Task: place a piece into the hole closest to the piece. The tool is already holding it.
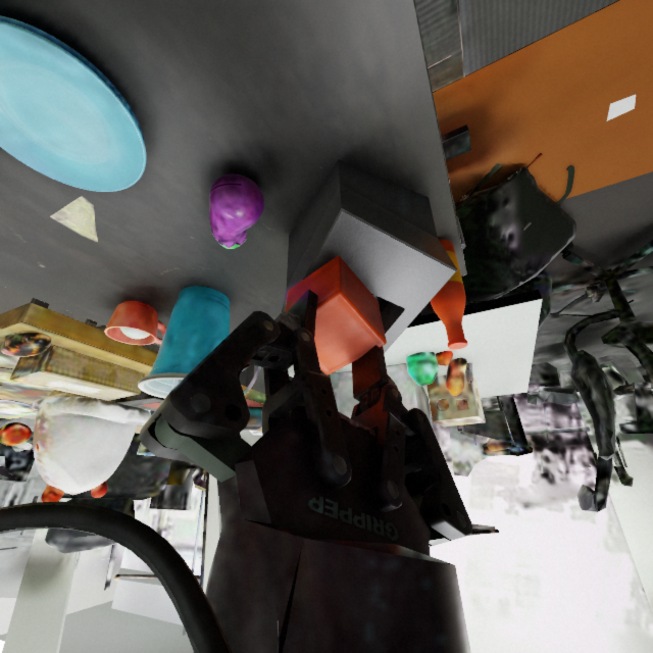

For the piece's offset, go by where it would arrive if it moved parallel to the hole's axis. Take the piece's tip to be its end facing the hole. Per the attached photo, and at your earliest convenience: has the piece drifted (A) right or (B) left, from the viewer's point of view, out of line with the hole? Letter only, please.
B
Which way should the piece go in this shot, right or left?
It should go right.
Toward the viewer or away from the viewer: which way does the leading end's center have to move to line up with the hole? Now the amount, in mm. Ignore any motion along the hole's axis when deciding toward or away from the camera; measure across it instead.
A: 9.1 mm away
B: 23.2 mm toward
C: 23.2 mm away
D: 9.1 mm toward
C
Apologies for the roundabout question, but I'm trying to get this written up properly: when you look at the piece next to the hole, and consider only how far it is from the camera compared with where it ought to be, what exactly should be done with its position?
Move it farther from the camera
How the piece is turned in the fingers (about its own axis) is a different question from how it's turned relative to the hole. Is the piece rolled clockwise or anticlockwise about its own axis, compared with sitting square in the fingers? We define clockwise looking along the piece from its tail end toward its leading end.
Clockwise
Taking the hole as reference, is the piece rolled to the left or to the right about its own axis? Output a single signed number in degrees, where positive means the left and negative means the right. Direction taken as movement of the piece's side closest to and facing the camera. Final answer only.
-24
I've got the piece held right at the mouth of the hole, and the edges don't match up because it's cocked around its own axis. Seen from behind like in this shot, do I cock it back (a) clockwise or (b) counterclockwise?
b
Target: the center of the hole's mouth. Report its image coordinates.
(360, 319)
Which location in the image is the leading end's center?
(333, 296)
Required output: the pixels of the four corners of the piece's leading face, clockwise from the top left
(286, 290), (338, 253), (378, 301), (328, 331)
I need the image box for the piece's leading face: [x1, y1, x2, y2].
[286, 253, 378, 331]
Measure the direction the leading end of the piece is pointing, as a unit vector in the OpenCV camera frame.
[0.02, -0.63, 0.78]
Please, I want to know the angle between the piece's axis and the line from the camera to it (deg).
33
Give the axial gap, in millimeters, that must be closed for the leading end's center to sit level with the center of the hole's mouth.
0.7 mm
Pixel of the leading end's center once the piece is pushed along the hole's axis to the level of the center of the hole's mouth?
(333, 295)
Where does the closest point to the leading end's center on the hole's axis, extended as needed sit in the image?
(361, 320)
